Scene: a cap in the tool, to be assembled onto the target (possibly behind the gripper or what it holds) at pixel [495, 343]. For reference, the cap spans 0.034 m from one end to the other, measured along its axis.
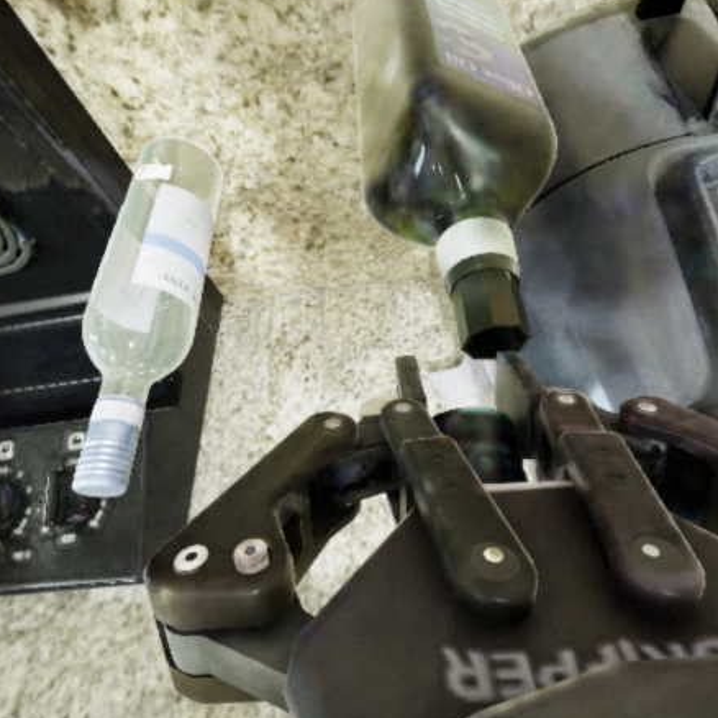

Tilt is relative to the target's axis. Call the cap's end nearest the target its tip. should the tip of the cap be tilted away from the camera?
no
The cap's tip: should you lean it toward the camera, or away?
toward
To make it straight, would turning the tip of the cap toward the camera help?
Yes
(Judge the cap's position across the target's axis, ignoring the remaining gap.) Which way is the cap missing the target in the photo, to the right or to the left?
It's missing it to the left.
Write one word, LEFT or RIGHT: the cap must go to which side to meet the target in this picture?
RIGHT
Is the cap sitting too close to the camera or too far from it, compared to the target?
Too close
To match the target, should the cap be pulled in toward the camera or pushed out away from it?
Pushed out
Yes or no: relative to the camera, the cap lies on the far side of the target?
No
